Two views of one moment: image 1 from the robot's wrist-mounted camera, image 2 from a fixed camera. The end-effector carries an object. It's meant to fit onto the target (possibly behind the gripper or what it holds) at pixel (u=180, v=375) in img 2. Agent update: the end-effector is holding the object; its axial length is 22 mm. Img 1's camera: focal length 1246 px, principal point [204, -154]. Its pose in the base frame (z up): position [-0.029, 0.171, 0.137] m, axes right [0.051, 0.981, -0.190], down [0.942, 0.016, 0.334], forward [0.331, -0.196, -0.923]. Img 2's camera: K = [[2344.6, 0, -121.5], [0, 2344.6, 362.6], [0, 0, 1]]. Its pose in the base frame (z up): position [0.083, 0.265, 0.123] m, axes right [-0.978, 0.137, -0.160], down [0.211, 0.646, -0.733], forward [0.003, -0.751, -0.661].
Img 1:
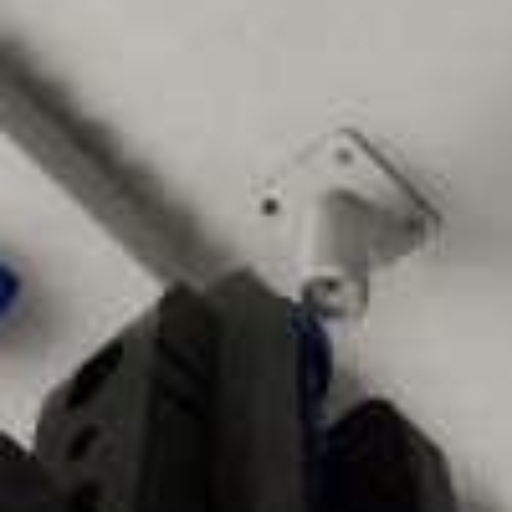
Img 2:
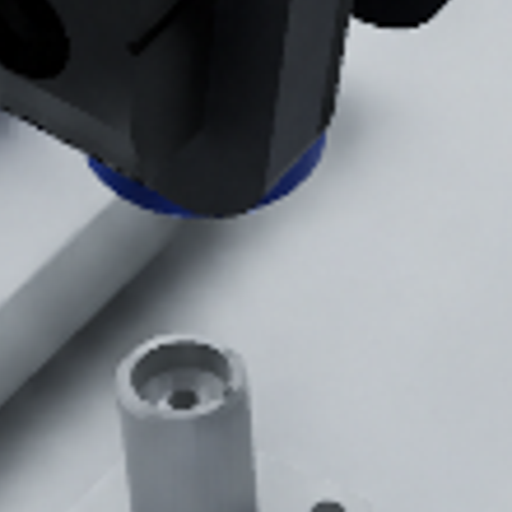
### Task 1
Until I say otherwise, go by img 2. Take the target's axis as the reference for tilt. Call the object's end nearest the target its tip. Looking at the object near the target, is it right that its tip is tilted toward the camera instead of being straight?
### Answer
No
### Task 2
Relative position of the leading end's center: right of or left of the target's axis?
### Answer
right
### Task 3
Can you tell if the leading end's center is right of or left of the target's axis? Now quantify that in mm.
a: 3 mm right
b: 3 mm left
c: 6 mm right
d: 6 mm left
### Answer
a
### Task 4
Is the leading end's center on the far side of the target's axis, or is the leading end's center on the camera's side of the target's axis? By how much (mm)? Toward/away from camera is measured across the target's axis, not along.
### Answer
far side, 6 mm
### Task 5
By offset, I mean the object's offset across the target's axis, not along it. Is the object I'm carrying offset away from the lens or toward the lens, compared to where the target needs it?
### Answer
It's offset away from the lens.
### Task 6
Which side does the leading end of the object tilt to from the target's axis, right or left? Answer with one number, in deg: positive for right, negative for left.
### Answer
-3
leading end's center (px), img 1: [260, 350]
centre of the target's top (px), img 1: [330, 298]
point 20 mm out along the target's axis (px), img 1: [310, 437]
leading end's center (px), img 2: [203, 141]
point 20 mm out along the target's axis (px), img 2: [154, 117]
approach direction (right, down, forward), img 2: [0.16, 0.73, 0.66]
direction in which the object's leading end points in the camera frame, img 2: [0.11, 0.68, 0.72]
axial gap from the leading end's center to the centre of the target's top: 13 mm
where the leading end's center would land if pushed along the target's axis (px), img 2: [217, 304]
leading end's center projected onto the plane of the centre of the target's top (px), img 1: [278, 266]
